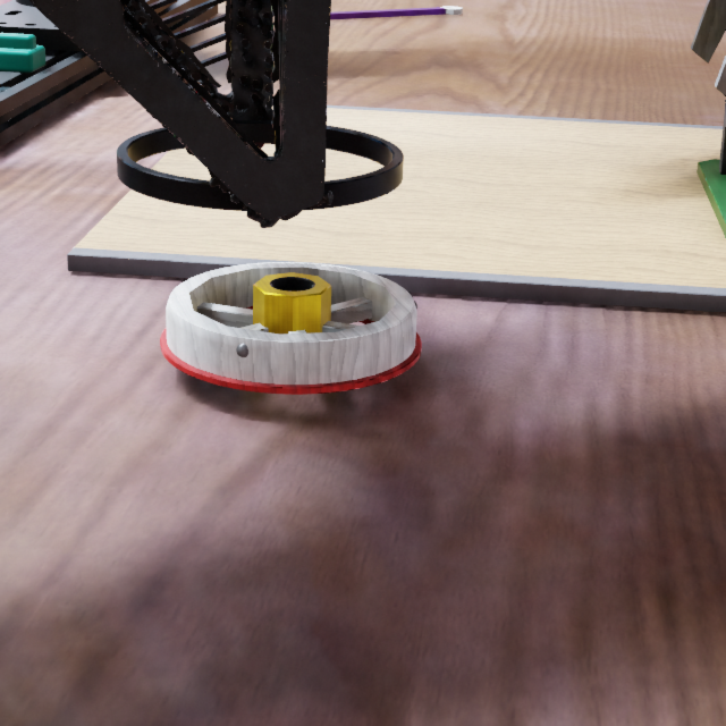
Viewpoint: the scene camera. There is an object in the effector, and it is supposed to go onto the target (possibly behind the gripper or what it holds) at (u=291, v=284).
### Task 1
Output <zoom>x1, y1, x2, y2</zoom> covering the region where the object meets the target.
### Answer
<zoom>70, 50, 450, 430</zoom>
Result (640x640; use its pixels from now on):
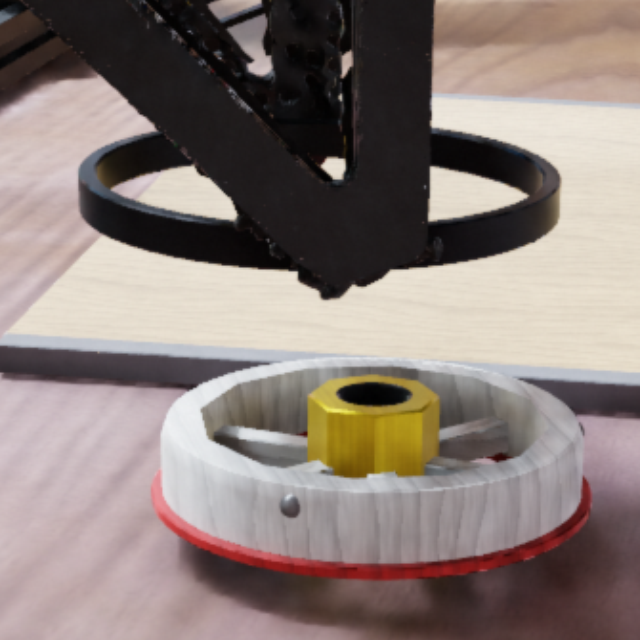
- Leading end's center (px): (321, 208)
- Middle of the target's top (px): (372, 394)
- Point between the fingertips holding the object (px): (333, 217)
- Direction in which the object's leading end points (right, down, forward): [-0.03, 0.93, 0.36]
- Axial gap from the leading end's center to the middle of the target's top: 29.7 mm
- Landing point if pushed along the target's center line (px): (319, 395)
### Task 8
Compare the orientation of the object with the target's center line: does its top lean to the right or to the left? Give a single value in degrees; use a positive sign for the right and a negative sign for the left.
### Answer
-0.1
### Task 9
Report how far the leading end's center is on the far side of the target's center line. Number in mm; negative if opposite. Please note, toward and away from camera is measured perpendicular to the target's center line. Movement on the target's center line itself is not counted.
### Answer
-1.1
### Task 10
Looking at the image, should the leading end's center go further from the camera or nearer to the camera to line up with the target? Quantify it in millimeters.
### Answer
Further, 1.1 mm
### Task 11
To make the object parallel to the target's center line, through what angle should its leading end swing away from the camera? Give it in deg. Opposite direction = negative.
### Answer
0.0
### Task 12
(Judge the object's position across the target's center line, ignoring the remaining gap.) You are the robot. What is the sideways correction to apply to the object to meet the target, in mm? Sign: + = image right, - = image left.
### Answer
+8.3 mm
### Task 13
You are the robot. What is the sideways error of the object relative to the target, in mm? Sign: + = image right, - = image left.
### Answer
-8.3 mm
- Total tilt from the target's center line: 0.1°
